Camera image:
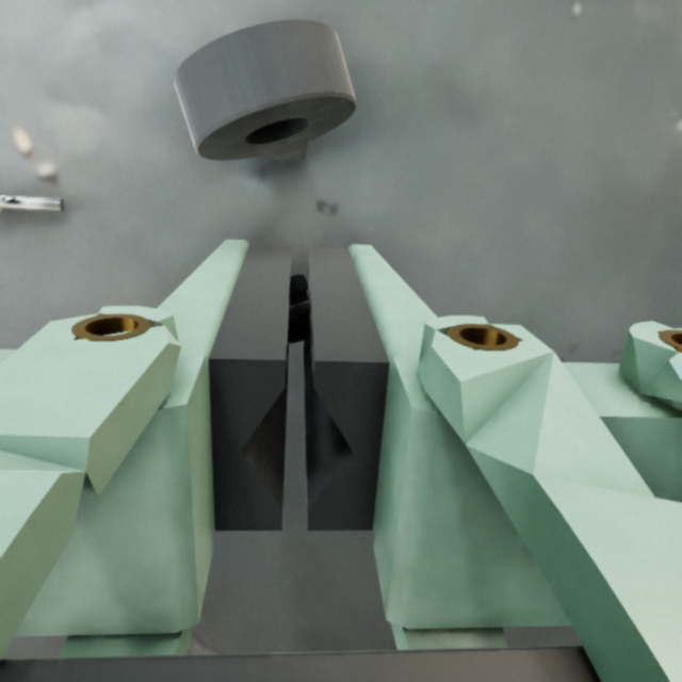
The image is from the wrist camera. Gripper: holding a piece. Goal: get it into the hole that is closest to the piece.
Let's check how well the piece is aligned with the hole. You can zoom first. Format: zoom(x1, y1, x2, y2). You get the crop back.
zoom(60, 110, 390, 440)
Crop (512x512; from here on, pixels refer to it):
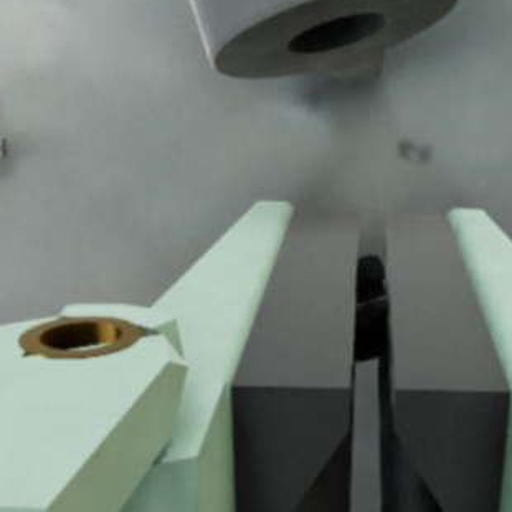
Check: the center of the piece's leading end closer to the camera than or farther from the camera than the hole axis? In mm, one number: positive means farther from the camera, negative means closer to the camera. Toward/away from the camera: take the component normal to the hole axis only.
-2.0
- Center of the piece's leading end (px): (357, 258)
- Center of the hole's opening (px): (337, 34)
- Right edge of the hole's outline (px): (387, 19)
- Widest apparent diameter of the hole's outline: 104 px
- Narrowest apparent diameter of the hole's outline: 28 px
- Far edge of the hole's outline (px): (340, 47)
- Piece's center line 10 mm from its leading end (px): (383, 340)
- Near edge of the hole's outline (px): (334, 19)
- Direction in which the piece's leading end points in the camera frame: [-0.30, -0.95, -0.09]
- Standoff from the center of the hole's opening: 25.2 mm
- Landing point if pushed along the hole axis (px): (291, 42)
